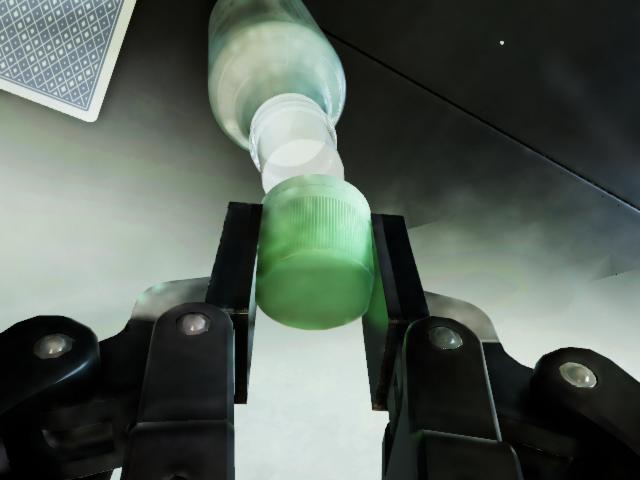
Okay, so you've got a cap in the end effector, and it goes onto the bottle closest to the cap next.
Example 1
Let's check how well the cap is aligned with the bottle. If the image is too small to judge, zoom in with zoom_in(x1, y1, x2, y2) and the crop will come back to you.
zoom_in(180, 40, 450, 310)
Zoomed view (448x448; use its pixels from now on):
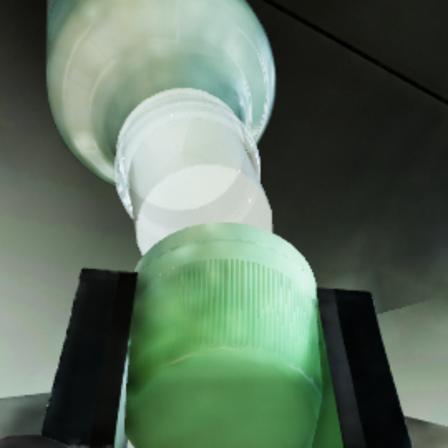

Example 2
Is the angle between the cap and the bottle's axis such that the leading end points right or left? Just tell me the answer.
Right

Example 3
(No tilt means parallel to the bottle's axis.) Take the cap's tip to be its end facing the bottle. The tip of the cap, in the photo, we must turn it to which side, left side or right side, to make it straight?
left

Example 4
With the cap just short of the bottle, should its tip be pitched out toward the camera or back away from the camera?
Back away from the camera

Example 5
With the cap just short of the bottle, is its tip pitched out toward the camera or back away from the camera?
Out toward the camera

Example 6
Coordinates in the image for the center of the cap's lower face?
(223, 294)

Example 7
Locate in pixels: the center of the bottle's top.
(204, 228)

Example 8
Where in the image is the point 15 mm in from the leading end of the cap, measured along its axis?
(222, 376)

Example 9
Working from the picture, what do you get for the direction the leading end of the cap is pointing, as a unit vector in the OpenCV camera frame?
[0.00, -0.70, 0.72]

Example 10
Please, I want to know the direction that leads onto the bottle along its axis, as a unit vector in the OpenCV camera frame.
[-0.15, -0.52, 0.84]

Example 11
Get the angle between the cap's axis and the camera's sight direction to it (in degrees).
42

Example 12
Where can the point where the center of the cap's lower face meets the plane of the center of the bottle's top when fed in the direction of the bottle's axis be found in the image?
(204, 228)

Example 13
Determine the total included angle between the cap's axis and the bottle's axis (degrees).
15
